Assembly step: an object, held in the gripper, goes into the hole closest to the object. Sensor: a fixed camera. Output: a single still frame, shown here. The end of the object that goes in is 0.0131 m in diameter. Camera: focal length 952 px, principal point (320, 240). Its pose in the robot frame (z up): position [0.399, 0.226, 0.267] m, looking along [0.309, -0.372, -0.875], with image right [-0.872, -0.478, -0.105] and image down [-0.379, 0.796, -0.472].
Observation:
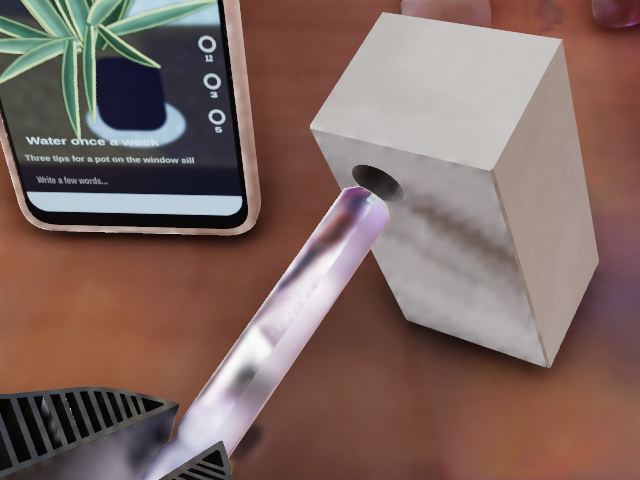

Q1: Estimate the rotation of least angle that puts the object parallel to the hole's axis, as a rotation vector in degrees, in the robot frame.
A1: [15, 0, 10]

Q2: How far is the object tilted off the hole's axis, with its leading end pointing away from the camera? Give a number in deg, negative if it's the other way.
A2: -18

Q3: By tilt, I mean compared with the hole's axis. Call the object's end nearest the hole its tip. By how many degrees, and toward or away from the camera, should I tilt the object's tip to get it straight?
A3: 18 degrees, away from the camera.

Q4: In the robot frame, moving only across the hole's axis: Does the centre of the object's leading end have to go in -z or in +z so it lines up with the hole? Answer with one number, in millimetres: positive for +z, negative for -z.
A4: -1.5

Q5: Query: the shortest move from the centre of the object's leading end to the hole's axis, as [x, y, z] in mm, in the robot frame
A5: [1.0, 0.0, -1.5]

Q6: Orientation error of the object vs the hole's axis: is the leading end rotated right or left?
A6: Right

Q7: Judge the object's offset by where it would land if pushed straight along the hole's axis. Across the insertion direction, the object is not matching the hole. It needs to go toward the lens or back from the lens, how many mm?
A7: Back from the lens, 1.7 mm.

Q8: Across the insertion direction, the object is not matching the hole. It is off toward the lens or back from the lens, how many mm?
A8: Toward the lens, 1.7 mm.

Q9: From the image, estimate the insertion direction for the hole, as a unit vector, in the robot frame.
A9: [0.00, -1.00, 0.00]

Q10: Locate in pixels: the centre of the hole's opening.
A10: (377, 183)

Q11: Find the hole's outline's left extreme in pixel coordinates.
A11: (352, 168)

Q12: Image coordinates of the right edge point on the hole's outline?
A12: (403, 198)

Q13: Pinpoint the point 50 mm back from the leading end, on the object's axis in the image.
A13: (249, 374)

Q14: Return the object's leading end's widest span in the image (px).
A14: 47 px

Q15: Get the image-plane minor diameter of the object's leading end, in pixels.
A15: 7 px

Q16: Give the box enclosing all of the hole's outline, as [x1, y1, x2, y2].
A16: [352, 164, 404, 201]

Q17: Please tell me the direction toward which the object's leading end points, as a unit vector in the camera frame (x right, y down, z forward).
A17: [0.57, -0.82, 0.07]

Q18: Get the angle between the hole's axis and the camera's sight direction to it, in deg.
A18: 63°

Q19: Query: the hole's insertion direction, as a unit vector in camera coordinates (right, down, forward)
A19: [0.48, -0.80, 0.37]

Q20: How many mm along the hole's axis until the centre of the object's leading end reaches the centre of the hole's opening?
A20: 4.3 mm

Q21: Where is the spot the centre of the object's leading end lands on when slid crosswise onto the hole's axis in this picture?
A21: (369, 197)

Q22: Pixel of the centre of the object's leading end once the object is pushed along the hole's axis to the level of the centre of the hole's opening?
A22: (381, 181)

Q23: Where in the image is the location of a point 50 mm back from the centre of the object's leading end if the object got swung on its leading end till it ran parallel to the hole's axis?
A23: (265, 378)
